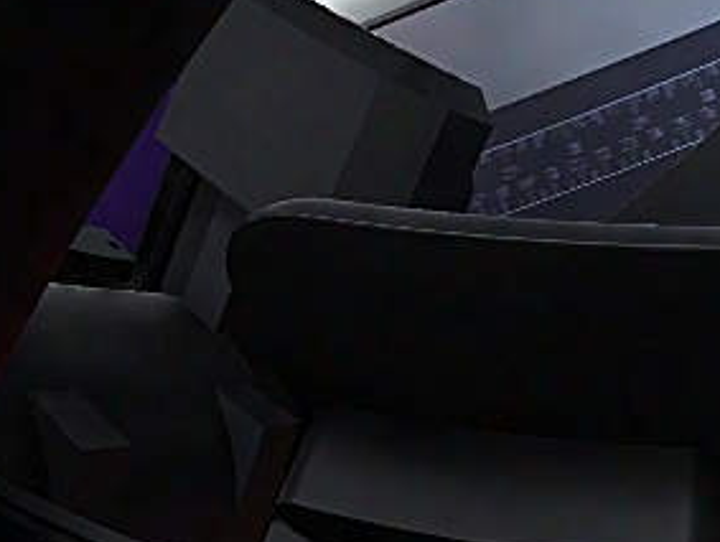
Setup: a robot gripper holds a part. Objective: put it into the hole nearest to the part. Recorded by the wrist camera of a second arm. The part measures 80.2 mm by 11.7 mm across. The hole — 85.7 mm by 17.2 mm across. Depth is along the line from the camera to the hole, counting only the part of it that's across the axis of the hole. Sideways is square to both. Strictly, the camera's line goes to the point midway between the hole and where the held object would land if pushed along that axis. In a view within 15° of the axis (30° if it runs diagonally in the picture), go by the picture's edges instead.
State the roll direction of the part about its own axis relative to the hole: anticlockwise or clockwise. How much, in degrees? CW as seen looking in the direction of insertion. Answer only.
Clockwise, 2 degrees
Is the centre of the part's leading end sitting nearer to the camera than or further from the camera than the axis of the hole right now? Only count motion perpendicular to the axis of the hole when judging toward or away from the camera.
Nearer
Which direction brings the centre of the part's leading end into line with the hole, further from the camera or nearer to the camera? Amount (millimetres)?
Further, 8.2 mm
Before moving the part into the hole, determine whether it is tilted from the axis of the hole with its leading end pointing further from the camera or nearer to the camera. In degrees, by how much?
Nearer, 3 degrees
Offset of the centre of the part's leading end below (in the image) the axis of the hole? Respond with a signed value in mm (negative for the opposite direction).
-1.6
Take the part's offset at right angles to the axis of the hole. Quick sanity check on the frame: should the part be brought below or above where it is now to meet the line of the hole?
Below
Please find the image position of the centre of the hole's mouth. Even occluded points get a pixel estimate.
[155, 249]
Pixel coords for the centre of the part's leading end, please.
[160, 247]
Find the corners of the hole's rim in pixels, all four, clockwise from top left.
[183, 125], [216, 130], [137, 359], [103, 364]
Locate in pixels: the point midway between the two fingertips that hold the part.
[401, 401]
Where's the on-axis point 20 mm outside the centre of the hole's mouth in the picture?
[200, 284]
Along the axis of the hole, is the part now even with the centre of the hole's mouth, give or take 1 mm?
No
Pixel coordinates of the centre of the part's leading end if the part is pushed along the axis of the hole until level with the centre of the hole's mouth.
[146, 235]
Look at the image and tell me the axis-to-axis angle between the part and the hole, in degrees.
4 degrees
